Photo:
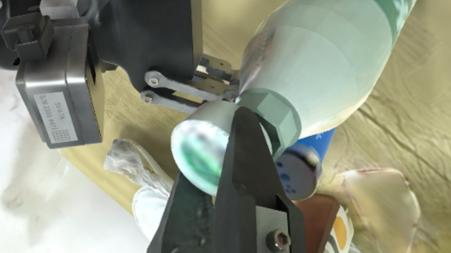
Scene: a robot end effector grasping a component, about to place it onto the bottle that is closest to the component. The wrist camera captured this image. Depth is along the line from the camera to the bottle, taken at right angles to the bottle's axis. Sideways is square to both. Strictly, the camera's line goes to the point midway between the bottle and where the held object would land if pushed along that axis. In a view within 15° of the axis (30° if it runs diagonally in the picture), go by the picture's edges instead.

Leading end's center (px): [231, 138]
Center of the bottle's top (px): [252, 136]
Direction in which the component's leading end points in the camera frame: [0.48, -0.48, 0.73]
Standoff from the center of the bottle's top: 9.5 mm
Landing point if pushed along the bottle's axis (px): [244, 122]

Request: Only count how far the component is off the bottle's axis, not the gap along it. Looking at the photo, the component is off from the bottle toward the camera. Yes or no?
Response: Yes

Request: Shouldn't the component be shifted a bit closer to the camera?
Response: No

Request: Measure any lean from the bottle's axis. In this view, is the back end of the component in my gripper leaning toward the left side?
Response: Yes
